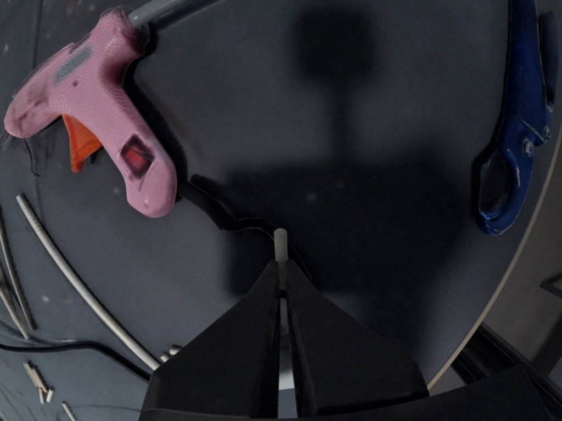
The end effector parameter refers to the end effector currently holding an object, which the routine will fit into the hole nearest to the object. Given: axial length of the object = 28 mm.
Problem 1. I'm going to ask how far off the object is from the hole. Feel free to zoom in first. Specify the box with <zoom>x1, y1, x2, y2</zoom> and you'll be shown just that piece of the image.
<zoom>220, 210, 380, 370</zoom>
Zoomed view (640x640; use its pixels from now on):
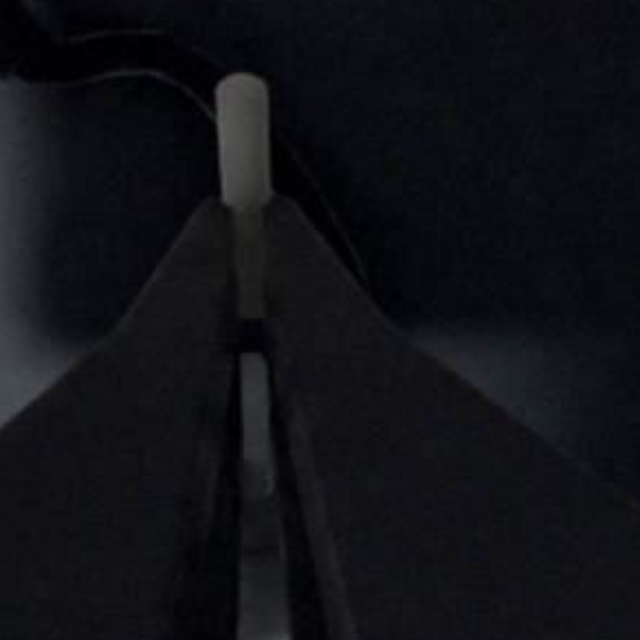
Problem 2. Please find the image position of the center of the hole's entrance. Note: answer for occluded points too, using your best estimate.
(233, 479)
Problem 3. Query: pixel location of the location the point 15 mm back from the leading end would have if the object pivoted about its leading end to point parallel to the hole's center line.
(266, 173)
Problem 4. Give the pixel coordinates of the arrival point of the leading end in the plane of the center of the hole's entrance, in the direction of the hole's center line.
(233, 461)
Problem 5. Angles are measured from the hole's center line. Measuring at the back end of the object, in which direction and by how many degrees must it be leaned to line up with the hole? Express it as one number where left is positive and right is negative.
-6°
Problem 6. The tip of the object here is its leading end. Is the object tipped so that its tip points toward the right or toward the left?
Its tip points toward the right.
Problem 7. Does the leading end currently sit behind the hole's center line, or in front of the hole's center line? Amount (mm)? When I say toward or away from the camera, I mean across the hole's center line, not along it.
Behind, 3.6 mm
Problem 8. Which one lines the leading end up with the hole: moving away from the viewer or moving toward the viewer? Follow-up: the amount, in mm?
Toward, 3.6 mm
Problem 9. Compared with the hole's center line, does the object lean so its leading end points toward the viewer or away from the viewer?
Away
